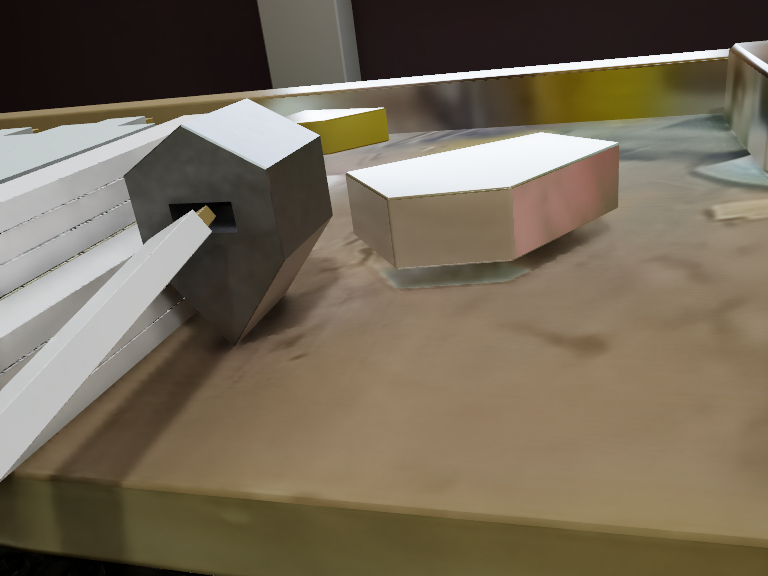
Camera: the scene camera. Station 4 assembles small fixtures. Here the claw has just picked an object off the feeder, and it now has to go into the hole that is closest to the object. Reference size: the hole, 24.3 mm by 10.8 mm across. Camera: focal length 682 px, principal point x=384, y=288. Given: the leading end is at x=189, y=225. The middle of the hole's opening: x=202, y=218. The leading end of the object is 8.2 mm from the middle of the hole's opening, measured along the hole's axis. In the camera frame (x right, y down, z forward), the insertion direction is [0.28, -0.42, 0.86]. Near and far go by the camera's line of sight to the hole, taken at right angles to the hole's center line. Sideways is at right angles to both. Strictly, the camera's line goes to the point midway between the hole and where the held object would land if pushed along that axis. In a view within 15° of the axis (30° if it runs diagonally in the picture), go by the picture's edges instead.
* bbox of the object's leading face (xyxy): [162, 204, 216, 245]
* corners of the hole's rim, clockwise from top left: x=168, y=204, x=230, y=201, x=237, y=232, x=176, y=233
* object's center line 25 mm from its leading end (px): x=151, y=266
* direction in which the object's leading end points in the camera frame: [0.22, -0.56, 0.79]
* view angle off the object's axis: 42°
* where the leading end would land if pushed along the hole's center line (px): x=201, y=217

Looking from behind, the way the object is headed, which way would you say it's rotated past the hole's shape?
Counterclockwise.

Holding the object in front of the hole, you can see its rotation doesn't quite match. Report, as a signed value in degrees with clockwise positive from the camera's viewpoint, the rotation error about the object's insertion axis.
-27 degrees

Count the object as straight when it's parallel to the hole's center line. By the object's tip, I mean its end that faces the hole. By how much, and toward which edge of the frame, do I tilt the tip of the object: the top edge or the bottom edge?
10° toward the bottom edge
